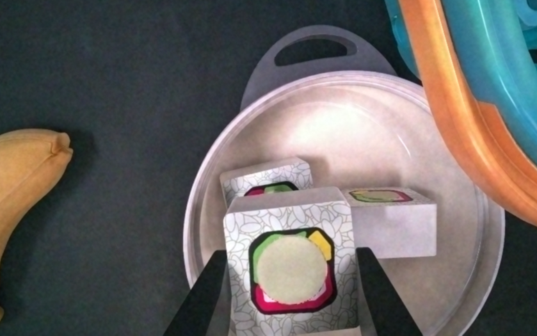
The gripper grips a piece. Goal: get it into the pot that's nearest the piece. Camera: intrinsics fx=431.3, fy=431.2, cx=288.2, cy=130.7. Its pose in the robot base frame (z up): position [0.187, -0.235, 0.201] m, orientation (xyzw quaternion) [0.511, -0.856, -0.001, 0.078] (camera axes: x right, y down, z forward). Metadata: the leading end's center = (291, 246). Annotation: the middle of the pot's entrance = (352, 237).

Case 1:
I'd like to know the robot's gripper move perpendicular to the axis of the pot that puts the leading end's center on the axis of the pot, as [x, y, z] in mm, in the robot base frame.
[-9.3, -19.8, 0.0]
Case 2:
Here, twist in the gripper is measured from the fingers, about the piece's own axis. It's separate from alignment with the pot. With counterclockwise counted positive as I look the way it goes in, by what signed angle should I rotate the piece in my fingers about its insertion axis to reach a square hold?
-4°
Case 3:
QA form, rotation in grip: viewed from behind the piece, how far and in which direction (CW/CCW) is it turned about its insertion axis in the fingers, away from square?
4° CCW
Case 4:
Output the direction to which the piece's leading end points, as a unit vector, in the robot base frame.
[-0.07, -0.09, -0.99]
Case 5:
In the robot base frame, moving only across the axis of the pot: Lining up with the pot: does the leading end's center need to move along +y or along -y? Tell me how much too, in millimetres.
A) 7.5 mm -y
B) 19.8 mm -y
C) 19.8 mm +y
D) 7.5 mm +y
B
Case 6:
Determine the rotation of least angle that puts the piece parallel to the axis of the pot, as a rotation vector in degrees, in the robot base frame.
[5, -4, 0]
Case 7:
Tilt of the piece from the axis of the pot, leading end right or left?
right
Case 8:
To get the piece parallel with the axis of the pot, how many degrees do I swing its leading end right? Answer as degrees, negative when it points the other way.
-7
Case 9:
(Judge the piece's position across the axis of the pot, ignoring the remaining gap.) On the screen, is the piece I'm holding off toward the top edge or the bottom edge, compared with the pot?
bottom
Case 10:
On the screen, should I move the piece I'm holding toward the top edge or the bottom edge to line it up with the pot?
top
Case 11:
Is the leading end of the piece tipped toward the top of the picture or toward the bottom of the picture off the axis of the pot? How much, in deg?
down, 1°
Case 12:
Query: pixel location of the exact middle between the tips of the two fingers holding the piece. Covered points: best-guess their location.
(286, 258)
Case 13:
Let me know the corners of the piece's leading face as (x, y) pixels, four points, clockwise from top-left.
(230, 196), (339, 185), (350, 294), (243, 306)
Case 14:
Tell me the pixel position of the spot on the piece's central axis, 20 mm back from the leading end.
(292, 269)
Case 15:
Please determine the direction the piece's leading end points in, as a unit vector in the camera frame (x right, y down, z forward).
[-0.02, -0.07, 1.00]
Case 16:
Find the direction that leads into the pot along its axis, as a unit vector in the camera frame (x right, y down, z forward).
[-0.13, -0.08, 0.99]
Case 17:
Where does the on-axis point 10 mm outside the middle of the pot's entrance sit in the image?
(360, 247)
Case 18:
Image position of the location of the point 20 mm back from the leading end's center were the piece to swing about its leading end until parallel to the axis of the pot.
(300, 270)
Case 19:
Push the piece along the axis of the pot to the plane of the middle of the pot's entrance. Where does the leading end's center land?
(289, 242)
